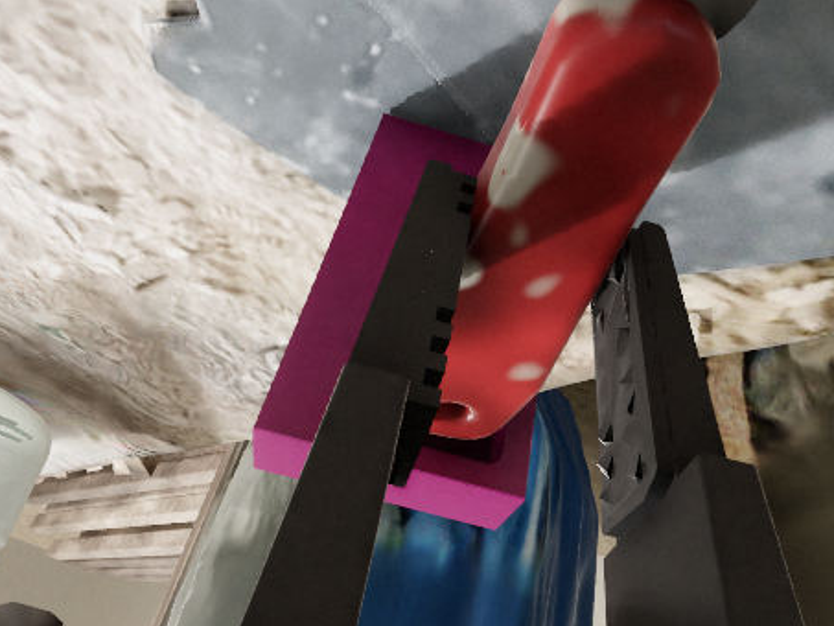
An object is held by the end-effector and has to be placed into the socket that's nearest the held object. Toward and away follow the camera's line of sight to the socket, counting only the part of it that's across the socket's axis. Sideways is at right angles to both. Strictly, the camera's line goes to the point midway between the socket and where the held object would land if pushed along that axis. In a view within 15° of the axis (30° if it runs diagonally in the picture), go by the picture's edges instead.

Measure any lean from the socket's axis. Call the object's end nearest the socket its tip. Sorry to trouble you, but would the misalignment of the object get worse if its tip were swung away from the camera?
No
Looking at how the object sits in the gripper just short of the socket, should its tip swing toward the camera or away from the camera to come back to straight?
Its tip should swing 3.0° away from the camera.
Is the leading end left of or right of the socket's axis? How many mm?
2.6 mm left
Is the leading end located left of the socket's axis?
Yes
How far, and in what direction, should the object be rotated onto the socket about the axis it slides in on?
3.0 degrees clockwise
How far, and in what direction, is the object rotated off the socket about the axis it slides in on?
3.0 degrees counterclockwise
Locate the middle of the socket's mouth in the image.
[451, 418]
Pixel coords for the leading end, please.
[442, 407]
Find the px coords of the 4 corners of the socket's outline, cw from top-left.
[405, 372], [510, 400], [500, 466], [387, 437]
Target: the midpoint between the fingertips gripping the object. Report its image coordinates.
[531, 235]
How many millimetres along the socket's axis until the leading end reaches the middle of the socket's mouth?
2.3 mm
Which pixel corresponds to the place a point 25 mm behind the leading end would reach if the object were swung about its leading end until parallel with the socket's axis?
[470, 354]
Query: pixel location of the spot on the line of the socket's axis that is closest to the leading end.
[453, 414]
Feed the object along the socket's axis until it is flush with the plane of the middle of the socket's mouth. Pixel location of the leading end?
[440, 412]
